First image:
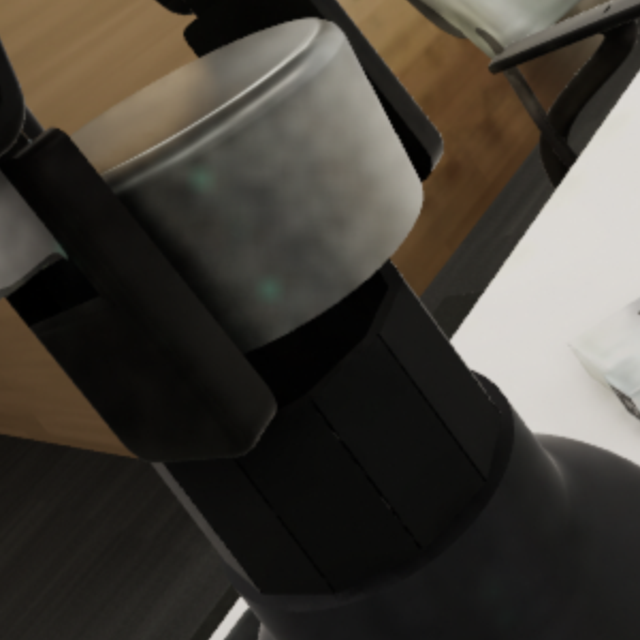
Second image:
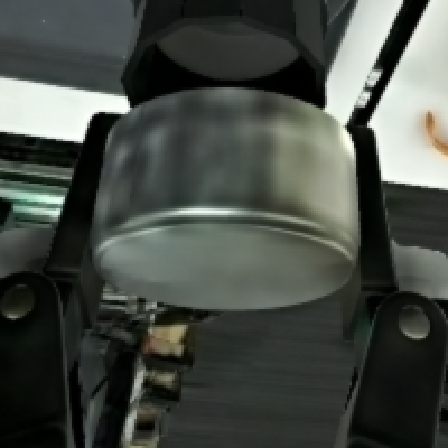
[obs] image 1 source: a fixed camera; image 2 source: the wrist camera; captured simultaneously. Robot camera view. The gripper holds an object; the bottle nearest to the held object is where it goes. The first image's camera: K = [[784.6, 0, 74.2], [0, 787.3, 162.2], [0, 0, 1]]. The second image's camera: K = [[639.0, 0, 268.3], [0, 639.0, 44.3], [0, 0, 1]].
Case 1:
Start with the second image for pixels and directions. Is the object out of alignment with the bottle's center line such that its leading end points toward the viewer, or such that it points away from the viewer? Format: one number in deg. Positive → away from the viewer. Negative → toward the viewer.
-9

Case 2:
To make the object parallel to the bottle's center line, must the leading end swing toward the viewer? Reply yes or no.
No

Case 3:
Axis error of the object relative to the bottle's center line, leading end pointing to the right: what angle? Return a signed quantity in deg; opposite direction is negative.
-1

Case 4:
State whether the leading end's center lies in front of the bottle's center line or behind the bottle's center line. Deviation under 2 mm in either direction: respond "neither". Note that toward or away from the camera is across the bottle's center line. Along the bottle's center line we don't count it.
Behind
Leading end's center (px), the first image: (240, 259)
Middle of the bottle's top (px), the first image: (259, 346)
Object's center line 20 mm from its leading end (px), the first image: (169, 134)
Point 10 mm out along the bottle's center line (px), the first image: (217, 290)
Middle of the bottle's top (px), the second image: (224, 93)
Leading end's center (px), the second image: (231, 155)
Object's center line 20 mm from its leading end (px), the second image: (227, 251)
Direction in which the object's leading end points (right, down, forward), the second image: [0.00, -0.79, 0.62]
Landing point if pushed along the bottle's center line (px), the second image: (234, 109)
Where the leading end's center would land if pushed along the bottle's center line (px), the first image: (293, 331)

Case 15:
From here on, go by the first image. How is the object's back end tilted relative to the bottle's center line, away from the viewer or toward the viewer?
Toward
